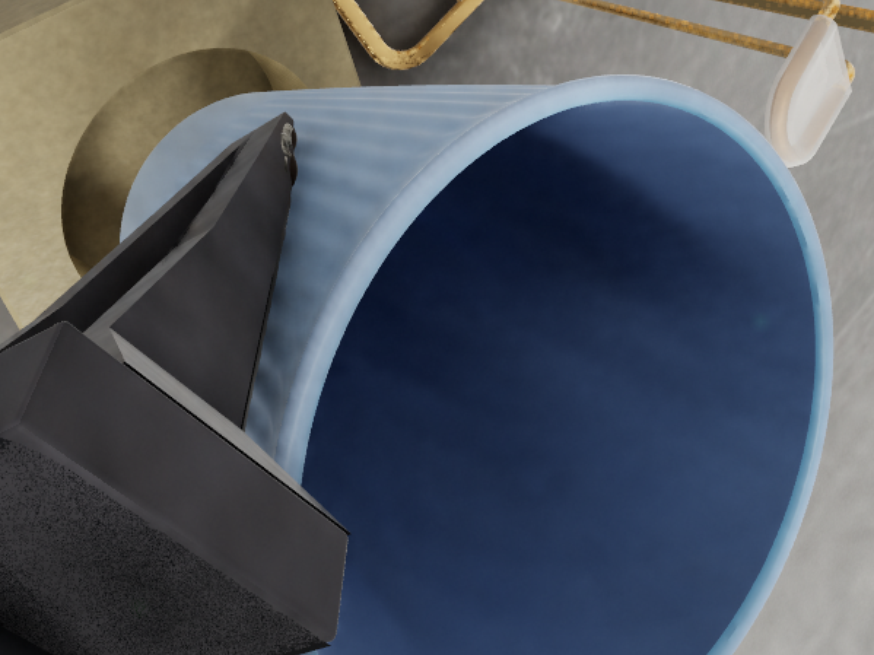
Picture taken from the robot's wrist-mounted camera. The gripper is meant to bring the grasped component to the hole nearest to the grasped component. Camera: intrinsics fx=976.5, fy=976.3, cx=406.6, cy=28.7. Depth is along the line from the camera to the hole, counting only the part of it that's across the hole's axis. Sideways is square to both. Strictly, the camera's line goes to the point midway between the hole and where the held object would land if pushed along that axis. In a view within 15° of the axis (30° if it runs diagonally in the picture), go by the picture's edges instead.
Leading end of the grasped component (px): (253,225)
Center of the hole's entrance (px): (207,187)
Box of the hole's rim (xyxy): [62, 48, 330, 320]
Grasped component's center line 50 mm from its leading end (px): (370,295)
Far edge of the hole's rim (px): (292,259)
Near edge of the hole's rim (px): (105,102)
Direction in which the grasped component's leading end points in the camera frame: [-0.52, -0.06, 0.85]
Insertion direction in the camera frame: [-0.57, -0.21, 0.79]
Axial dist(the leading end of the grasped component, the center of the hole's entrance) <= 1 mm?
No
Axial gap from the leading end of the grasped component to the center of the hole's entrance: 21 mm
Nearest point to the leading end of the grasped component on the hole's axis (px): (248,222)
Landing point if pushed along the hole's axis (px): (211,190)
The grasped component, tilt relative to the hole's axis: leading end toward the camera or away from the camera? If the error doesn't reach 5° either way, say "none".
Away
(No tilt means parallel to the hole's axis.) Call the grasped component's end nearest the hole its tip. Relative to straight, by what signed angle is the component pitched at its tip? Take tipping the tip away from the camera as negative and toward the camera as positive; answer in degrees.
-9°
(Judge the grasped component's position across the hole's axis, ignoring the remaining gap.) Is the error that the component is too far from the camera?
Yes
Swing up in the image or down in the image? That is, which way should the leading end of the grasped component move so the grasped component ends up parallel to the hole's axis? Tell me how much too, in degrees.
Up, 4°
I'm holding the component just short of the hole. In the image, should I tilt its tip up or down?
Up
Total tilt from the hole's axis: 10°
